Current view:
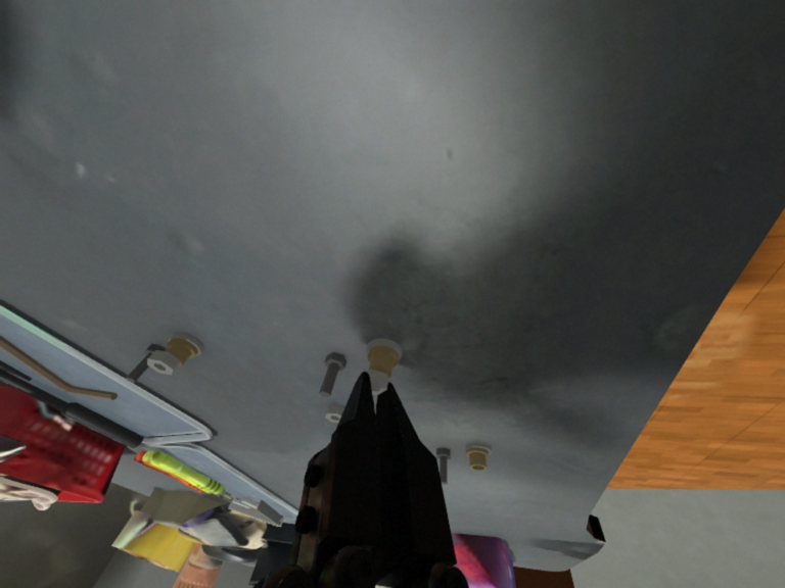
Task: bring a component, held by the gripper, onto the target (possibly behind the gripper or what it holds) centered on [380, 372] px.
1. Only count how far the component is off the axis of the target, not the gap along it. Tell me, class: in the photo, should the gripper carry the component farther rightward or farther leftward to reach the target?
It should carry it farther rightward.

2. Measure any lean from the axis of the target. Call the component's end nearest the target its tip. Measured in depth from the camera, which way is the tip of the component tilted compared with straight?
Toward the camera

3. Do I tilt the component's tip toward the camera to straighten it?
No.

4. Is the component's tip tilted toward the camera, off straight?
Yes.
